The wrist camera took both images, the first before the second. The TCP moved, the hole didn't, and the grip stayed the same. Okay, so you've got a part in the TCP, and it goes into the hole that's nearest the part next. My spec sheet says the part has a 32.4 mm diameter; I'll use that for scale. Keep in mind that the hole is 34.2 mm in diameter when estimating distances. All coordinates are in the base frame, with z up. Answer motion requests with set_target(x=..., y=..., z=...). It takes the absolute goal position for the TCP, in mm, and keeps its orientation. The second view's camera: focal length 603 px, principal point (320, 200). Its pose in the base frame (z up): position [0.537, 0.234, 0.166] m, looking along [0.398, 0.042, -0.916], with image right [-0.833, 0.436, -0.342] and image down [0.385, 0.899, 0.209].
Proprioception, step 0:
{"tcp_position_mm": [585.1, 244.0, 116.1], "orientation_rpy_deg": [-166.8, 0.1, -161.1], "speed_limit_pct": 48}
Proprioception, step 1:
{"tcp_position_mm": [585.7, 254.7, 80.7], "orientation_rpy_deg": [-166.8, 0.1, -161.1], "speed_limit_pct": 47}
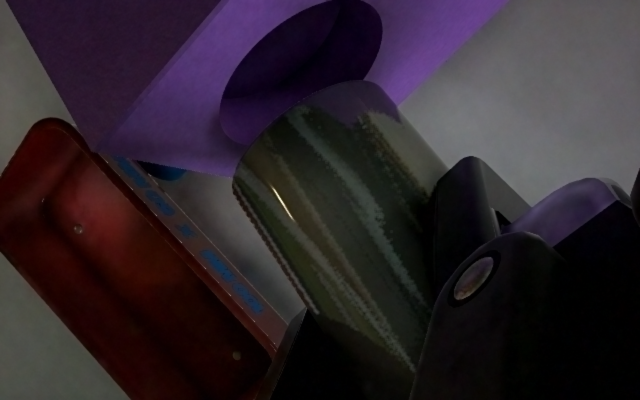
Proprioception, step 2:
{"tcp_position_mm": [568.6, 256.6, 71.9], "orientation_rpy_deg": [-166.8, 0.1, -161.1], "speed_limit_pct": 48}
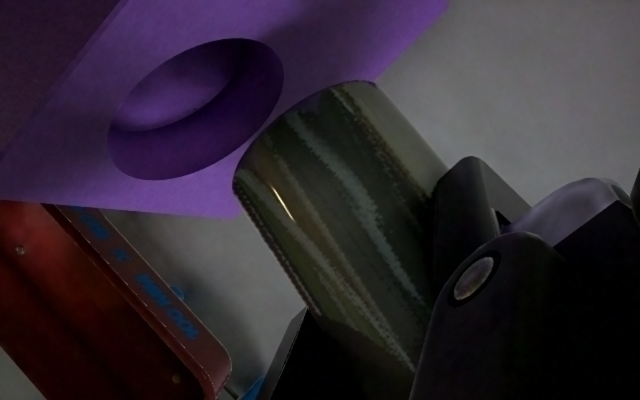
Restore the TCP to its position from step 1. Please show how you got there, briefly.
Now at [568.6, 256.6, 71.9]
Move by [17.1, -1.9, 8.8]
x: 568.6 + 17.1 = 585.7
y: 256.6 - 1.9 = 254.7
z: 71.9 + 8.8 = 80.7
Answer: set_target(x=585.7, y=254.7, z=80.7)

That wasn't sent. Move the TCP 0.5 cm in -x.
set_target(x=563.6, y=256.6, z=71.9)
